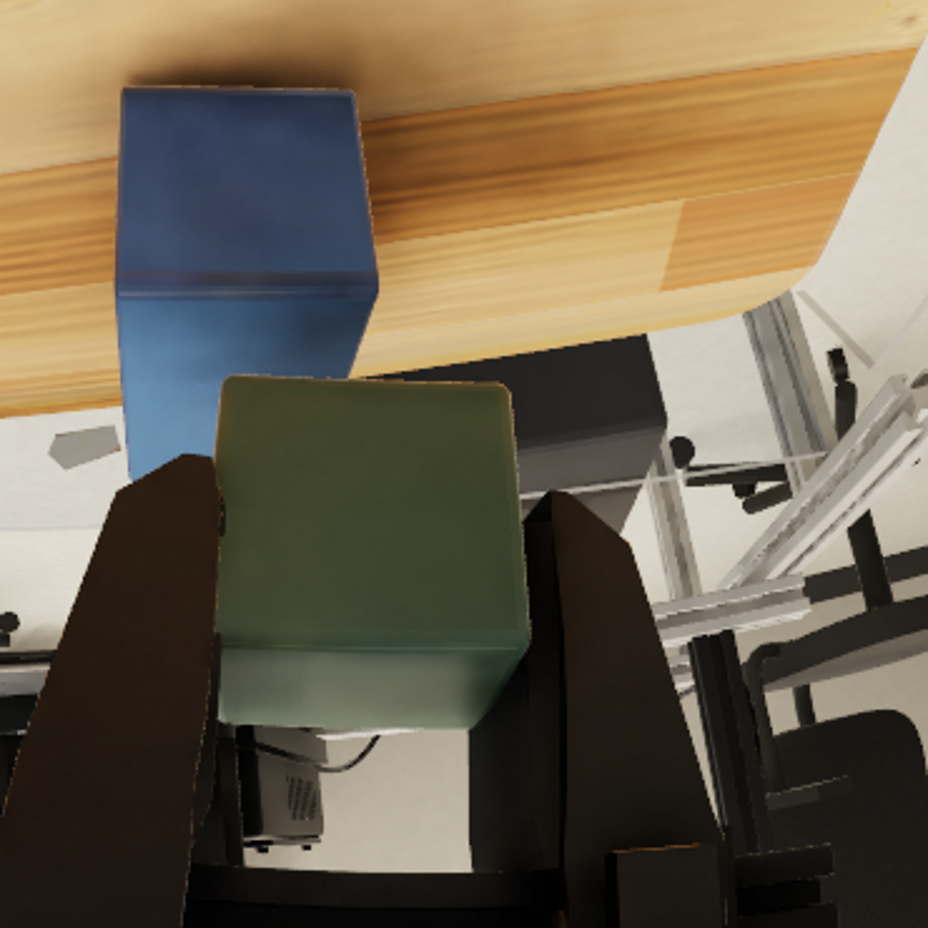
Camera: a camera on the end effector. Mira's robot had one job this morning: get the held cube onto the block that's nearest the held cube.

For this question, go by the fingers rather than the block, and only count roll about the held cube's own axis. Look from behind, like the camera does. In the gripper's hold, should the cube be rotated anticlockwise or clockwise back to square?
It should be rotated clockwise by 7 degrees.
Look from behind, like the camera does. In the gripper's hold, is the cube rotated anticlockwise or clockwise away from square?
It's rotated anticlockwise by 7 degrees.
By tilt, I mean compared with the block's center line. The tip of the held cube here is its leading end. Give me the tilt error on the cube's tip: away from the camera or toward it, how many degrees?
Away from the camera, 9°
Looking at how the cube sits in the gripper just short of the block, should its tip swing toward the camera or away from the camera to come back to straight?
Its tip should swing 9° toward the camera.
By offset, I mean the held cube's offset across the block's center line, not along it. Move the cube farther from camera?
Yes
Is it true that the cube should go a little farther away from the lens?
Yes
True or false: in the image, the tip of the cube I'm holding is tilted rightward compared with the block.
True
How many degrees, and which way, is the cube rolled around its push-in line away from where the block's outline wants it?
6° counterclockwise.
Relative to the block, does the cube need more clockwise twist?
Yes.
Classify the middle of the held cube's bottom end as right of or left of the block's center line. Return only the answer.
right
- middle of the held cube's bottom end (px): [359, 444]
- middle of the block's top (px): [232, 406]
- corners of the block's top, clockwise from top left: [111, 291], [383, 290], [314, 481], [128, 484]
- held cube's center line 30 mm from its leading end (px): [356, 694]
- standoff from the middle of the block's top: 11.9 mm
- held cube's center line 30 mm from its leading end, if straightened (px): [387, 702]
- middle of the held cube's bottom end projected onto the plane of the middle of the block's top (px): [349, 352]
